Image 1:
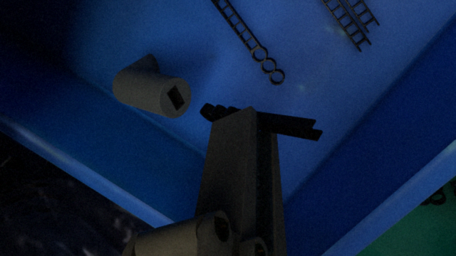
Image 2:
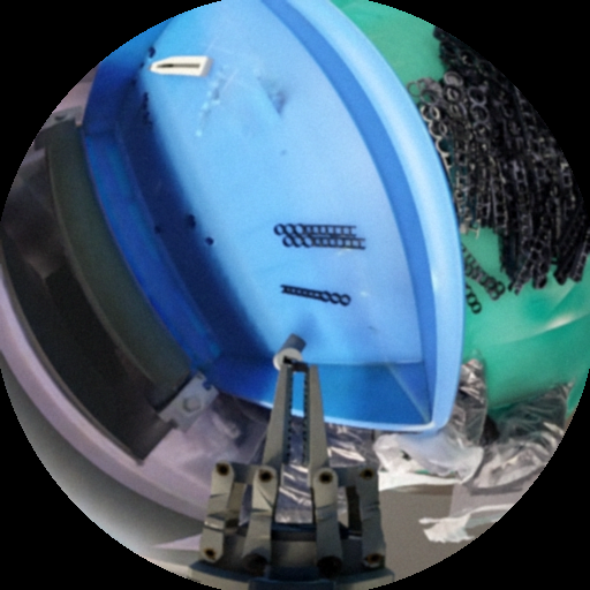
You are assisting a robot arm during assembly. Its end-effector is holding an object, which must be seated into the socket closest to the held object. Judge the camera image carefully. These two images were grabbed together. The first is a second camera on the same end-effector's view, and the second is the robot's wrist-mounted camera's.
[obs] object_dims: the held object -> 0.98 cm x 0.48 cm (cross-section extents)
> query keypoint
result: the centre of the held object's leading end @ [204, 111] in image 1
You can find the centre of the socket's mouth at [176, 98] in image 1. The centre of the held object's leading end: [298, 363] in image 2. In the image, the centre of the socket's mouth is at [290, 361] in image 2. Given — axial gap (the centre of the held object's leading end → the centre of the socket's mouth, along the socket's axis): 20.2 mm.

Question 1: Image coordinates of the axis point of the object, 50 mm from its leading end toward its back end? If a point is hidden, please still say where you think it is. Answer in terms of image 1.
[277, 124]

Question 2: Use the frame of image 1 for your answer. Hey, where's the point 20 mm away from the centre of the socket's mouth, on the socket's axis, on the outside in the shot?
[201, 104]

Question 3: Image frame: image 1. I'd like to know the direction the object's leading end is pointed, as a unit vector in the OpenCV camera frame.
[-0.65, -0.13, 0.75]

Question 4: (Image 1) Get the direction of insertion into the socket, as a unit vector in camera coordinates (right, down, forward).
[-0.74, -0.22, 0.63]

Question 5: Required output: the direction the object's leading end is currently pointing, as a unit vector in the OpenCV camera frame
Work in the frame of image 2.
[0.02, 0.30, 0.95]

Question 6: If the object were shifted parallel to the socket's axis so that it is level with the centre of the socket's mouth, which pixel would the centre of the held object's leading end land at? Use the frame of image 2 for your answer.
[294, 363]

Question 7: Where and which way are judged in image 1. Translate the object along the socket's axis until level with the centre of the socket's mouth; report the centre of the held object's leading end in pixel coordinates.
[178, 104]

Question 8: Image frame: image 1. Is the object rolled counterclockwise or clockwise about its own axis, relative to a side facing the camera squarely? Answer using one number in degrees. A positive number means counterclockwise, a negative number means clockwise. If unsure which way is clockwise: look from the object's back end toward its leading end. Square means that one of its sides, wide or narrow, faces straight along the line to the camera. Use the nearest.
-33

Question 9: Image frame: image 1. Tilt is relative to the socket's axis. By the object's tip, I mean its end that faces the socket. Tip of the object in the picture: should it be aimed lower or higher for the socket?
higher

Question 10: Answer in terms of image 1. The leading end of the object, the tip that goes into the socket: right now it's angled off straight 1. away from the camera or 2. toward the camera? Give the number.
1

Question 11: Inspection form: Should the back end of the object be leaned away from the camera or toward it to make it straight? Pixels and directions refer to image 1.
The back end should be leaned 9° away from the camera.

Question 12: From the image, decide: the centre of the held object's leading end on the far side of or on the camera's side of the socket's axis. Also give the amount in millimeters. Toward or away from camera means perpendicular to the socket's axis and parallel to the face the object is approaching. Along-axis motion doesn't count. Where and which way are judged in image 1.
far side, 3.0 mm

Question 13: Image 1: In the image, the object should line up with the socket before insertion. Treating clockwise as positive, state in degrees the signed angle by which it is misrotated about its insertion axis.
-9°
